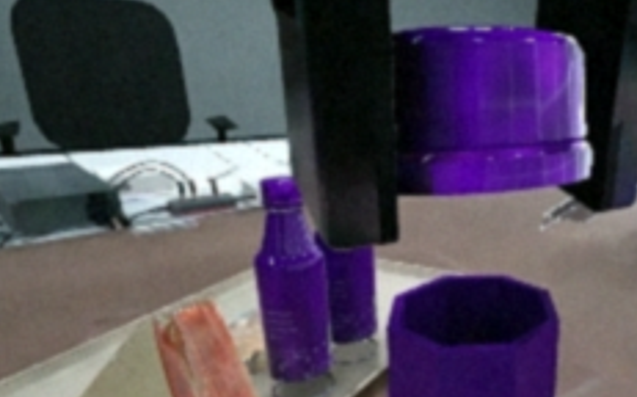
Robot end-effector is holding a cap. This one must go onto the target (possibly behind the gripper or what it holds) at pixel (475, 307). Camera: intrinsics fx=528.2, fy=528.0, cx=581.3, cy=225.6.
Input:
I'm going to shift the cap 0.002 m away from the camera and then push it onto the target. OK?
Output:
No. That move goes the wrong way. Swing the cap's top 5° right and 7° toward the camera, pivoting on its bottom. Shift the cap 0.002 m toward the camera. Then guide it straight on.
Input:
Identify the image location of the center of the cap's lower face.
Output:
(481, 178)
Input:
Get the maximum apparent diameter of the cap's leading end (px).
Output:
227 px
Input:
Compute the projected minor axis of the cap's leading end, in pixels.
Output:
25 px
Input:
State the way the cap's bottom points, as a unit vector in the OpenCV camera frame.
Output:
[0.04, 0.98, 0.21]
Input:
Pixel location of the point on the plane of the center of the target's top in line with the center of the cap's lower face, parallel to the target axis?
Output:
(480, 300)
